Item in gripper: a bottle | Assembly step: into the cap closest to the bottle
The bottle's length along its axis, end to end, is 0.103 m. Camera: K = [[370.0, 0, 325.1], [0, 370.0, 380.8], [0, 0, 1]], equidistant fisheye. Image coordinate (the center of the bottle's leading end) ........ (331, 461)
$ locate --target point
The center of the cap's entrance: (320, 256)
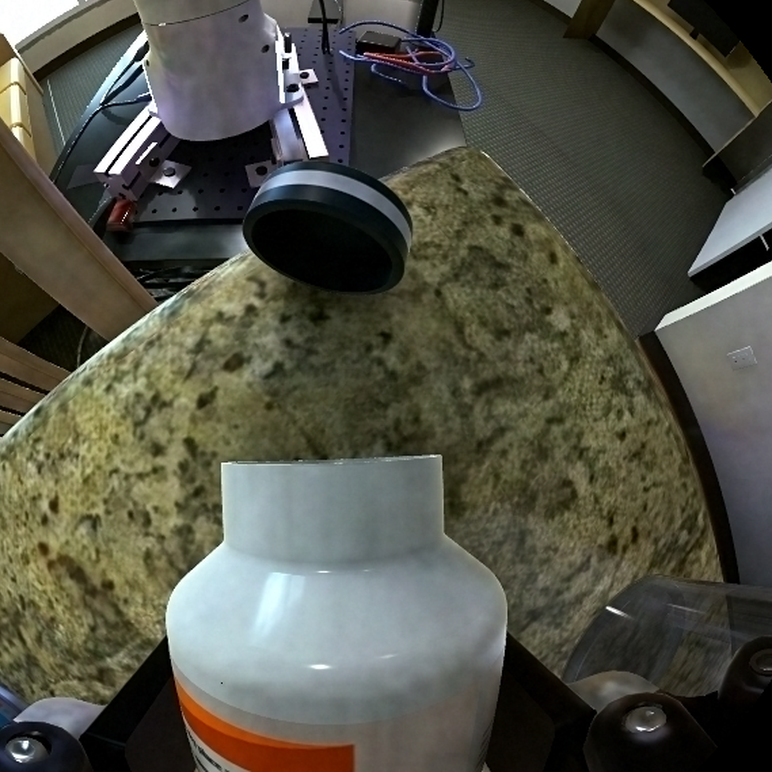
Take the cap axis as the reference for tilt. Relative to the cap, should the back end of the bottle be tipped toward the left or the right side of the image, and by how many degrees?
Toward the left side, 18.5 degrees
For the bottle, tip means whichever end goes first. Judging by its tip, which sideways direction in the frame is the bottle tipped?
Left
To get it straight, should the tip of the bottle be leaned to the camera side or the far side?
Lean it 2.5° to the camera side.
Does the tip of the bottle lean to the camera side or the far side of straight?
It leans to the far side, by 2.5°.
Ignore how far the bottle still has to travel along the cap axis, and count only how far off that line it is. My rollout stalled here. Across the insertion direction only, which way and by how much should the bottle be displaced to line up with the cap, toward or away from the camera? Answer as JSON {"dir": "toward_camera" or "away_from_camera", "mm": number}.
{"dir": "away_from_camera", "mm": 24.0}
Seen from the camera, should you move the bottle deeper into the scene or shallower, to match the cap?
Deeper
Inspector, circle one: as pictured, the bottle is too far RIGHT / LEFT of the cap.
Right
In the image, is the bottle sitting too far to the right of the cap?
Yes
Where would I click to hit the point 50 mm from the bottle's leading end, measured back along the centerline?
(340, 733)
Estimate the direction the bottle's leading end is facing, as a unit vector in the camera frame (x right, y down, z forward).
[-0.03, -0.98, 0.20]
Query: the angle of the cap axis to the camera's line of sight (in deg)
61.5°
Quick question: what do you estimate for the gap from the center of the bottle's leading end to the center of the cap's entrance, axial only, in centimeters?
4.35 cm
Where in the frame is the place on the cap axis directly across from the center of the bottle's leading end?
(259, 436)
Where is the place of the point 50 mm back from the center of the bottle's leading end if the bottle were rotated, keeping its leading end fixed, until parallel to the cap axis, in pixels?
(247, 720)
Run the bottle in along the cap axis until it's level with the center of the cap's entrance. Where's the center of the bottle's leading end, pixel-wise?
(400, 216)
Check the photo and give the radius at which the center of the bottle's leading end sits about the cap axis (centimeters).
2.73 cm
